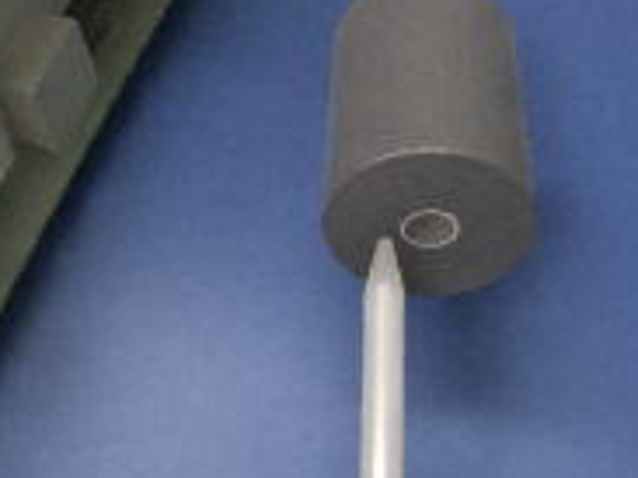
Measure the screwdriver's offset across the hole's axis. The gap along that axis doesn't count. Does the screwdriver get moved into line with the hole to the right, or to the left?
right
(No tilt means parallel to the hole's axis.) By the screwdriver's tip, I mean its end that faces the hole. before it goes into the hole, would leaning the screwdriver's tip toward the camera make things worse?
yes
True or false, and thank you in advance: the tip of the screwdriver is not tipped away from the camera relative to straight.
True
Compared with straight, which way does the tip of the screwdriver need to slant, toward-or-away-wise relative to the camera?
Away from the camera
